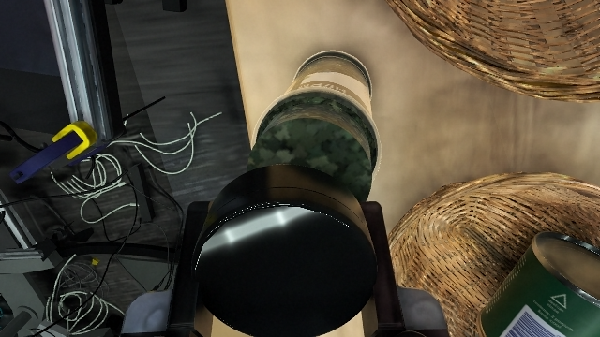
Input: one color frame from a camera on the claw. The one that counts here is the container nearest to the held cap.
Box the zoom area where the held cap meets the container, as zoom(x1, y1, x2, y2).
zoom(150, 7, 480, 337)
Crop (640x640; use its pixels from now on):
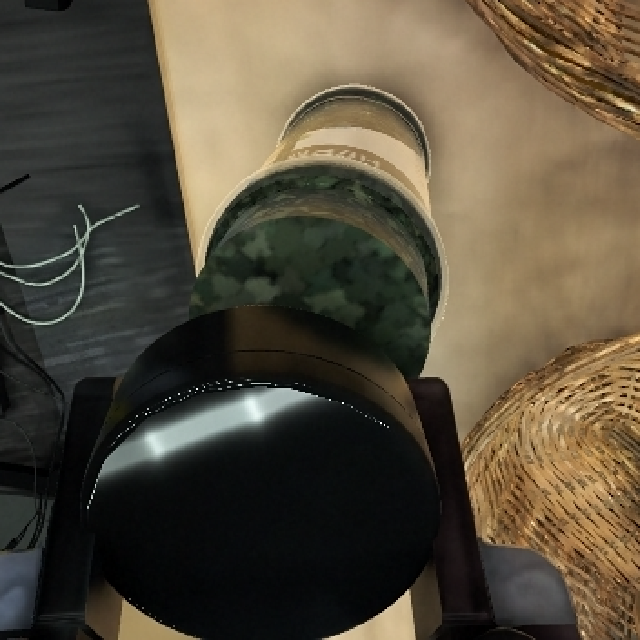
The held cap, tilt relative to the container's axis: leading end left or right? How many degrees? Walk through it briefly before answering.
Leading end at (264, 441)
10 mm back along its center line: (263, 483)
If it were straight, that would be at (252, 482)
The difference has a component of 10.3 px right
At about 6.71 px/mm, that's 10.3 / 6.71 = 1.5 mm
Its tail end leans asin(1.5 / 10) = 9° that way, so its leading end points left
Answer: 9° left
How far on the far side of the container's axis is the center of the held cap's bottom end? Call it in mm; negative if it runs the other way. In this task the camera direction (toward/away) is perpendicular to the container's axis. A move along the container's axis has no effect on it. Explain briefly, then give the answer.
Leading end at (264, 441), container at (306, 332)
Gap along the axis ≈ 13.5 mm
Pushed straight on, it lands at (278, 396)
Its miss has a component of 69.6 px farther from the camera
Scale that way ≈ 4.86 px/mm
Offset = 69.6 / 4.86 = 14.3 mm
Answer: 14.3
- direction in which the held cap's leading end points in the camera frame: [-0.01, -0.45, 0.90]
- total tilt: 9°
